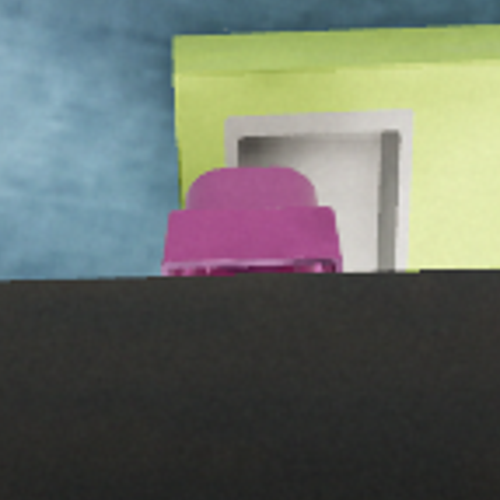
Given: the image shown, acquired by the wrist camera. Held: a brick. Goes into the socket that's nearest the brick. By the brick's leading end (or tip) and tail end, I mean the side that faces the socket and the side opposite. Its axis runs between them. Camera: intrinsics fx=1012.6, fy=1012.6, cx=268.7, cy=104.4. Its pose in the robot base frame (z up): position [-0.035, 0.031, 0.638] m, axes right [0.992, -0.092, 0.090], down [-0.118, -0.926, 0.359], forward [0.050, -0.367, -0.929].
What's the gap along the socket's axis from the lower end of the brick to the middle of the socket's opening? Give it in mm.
18 mm

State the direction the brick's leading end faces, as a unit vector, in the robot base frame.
[0.07, 0.04, -1.00]

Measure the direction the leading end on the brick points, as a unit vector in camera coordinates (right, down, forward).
[-0.03, -0.40, 0.91]

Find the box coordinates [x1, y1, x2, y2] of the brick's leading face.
[183, 164, 318, 397]

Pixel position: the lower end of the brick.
(253, 287)

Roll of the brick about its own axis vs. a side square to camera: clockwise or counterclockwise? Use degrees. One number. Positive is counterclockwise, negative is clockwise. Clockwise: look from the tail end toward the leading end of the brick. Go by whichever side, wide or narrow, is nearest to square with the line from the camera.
0

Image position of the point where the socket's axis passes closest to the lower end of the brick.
(329, 306)

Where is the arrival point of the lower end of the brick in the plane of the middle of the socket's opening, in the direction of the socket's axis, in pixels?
(247, 246)

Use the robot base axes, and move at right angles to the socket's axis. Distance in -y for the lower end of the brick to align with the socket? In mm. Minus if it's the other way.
8

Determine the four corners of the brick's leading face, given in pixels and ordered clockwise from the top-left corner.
(183, 167), (318, 164), (316, 393), (195, 397)

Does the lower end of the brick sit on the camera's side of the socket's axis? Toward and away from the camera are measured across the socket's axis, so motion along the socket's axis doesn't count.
yes

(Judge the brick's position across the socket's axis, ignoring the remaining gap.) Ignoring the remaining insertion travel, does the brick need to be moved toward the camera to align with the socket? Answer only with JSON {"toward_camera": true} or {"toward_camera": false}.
{"toward_camera": false}

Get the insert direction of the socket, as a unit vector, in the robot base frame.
[0.00, 0.00, -1.00]

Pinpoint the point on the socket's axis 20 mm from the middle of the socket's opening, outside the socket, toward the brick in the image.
(330, 311)

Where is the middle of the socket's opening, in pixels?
(318, 265)
